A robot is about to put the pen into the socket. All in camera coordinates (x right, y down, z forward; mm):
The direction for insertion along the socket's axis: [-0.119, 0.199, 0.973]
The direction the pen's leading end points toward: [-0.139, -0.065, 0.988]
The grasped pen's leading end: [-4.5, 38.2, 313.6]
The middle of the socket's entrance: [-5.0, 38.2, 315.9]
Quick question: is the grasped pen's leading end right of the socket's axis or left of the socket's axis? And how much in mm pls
0 mm

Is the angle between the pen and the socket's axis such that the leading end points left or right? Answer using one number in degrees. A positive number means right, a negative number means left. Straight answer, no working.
-1

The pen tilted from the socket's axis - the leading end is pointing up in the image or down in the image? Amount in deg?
up, 15°

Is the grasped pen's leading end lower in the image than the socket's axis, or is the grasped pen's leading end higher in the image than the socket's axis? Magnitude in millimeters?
0 mm
